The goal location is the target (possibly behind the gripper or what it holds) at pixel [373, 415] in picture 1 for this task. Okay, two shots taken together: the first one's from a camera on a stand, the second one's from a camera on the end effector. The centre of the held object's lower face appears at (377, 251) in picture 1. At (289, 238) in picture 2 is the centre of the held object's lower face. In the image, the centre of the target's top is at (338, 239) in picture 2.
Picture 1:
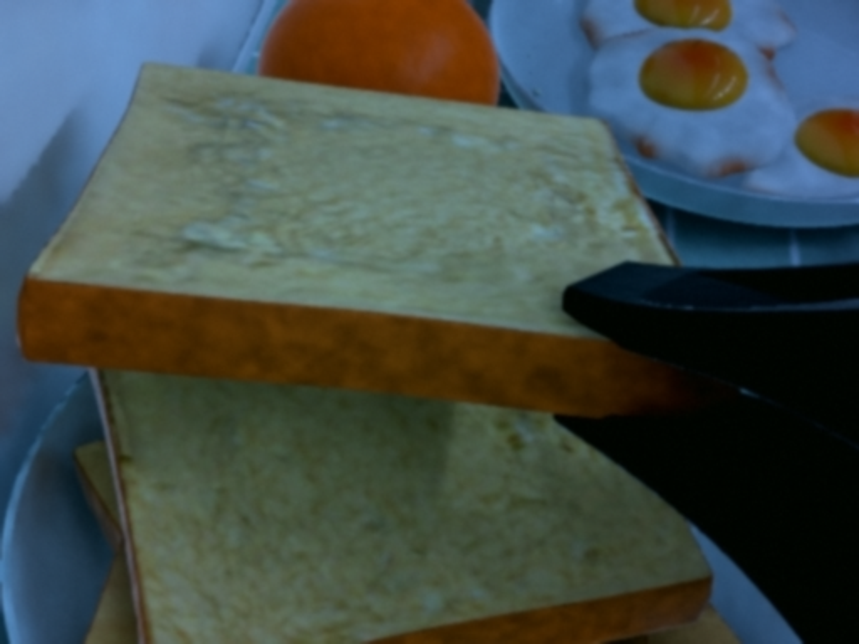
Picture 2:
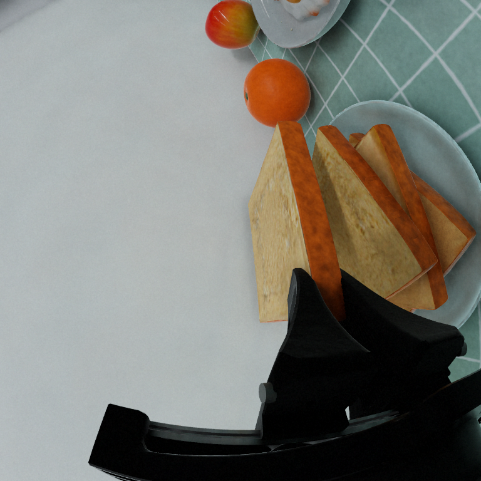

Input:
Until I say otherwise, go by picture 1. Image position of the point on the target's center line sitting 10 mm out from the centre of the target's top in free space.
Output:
(376, 382)
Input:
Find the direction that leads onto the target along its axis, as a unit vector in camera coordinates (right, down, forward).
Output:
[-0.09, 0.74, 0.66]
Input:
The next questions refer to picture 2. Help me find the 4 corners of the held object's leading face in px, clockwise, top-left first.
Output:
(302, 118), (350, 318), (276, 320), (261, 203)
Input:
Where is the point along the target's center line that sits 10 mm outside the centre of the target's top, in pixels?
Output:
(327, 243)
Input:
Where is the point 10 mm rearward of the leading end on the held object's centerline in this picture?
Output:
(276, 239)
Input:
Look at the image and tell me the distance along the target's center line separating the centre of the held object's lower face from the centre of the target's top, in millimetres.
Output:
34.9
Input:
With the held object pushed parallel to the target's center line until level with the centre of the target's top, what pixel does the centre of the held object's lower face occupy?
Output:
(330, 225)
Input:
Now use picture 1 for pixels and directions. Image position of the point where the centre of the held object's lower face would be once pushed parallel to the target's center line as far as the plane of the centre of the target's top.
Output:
(368, 376)
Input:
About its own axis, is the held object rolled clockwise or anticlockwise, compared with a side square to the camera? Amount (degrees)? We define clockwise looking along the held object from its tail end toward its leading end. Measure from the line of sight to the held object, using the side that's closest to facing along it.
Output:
4.4° anticlockwise
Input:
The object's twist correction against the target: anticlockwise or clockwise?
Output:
The twist correction is anticlockwise.
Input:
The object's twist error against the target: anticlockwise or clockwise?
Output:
The twist error is clockwise.
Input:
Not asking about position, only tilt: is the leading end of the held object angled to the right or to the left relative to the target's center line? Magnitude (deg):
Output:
3.7° left
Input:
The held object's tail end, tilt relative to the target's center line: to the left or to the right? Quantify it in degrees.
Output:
3.7° right
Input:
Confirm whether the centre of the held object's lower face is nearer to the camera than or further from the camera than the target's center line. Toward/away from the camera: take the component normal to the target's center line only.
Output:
further
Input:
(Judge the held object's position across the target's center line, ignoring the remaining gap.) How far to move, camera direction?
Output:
11.9 mm toward the camera.
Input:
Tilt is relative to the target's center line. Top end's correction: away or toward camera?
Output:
toward
